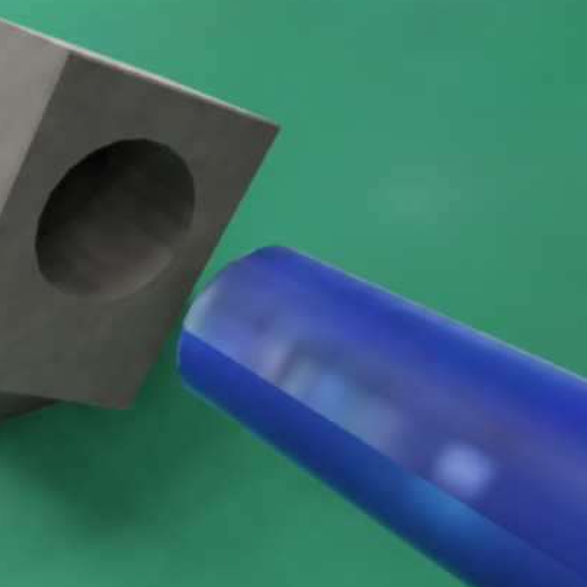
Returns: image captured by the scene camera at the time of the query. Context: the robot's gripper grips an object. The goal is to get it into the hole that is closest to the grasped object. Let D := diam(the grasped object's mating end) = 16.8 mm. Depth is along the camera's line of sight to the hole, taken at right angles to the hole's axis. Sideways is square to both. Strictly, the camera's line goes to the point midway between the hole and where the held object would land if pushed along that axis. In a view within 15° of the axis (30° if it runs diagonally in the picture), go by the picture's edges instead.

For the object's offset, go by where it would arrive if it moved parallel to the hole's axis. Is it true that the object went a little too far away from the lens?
Yes
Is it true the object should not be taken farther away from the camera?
Yes
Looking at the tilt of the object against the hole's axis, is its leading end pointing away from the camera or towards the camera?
Towards
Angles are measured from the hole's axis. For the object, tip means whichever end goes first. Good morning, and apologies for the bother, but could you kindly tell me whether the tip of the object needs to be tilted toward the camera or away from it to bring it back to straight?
Away
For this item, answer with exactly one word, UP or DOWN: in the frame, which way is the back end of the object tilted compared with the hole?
UP
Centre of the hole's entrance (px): (116, 225)
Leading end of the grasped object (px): (232, 317)
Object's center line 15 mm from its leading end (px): (379, 400)
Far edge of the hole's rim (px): (169, 263)
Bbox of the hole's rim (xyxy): [35, 138, 194, 304]
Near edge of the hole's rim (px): (57, 182)
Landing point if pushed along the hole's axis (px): (123, 237)
